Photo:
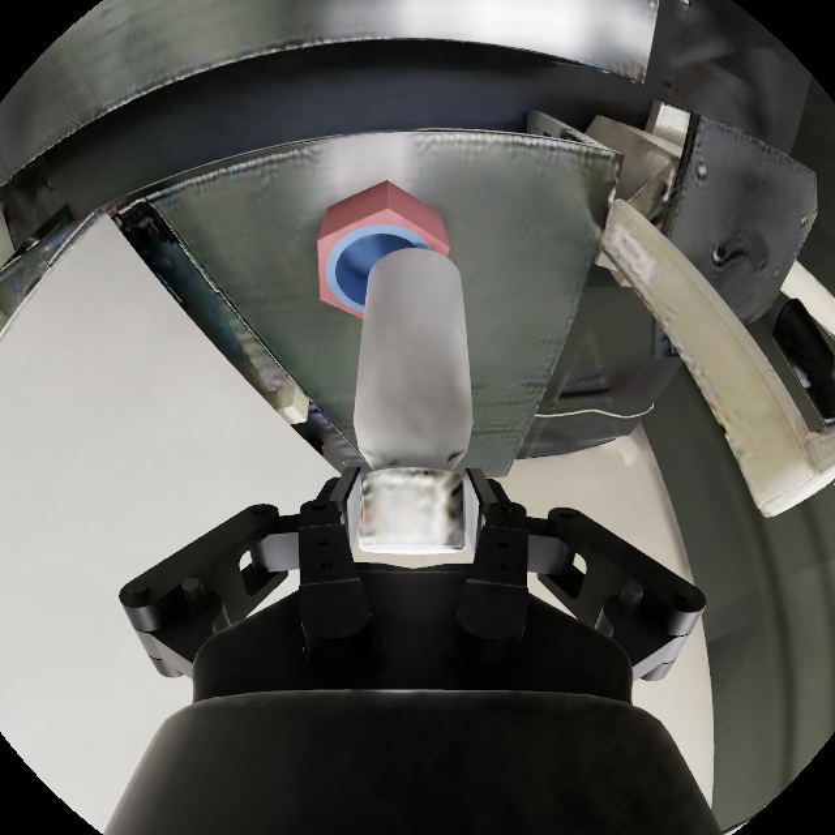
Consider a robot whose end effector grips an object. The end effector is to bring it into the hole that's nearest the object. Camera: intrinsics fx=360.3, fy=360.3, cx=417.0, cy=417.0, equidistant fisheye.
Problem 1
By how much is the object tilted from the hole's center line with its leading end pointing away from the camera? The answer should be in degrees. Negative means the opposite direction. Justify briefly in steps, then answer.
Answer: If it were straight, the object would be seen about 35° from end-on
It's seen about 44° from end-on
Its rear end leans 44 - 35 = 9° away from the camera, so its leading end points toward the camera
Answer: -9
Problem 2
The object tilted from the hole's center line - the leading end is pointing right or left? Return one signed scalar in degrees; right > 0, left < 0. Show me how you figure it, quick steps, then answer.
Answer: Leading end at (414, 280)
50 mm back along its center line: (413, 348)
If it were straight, that would be at (421, 338)
The difference has a component of 7.8 px left
At about 2.01 px/mm, that's 7.8 / 2.01 = 3.9 mm
Its rear end leans asin(3.9 / 50) = 4° that way, so its leading end points right
Answer: +4
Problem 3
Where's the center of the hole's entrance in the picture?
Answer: (381, 273)
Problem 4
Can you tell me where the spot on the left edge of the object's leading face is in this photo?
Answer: (370, 280)
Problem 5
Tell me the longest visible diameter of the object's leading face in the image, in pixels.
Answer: 88
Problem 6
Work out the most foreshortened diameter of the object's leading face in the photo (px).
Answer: 62
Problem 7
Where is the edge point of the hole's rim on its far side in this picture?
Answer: (384, 308)
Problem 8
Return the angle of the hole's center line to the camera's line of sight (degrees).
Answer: 34
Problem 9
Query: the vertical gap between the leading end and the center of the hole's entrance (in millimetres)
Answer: 8.5
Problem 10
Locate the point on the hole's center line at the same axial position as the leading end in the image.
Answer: (381, 281)
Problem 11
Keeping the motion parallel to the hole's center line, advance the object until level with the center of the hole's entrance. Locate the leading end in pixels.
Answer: (413, 272)
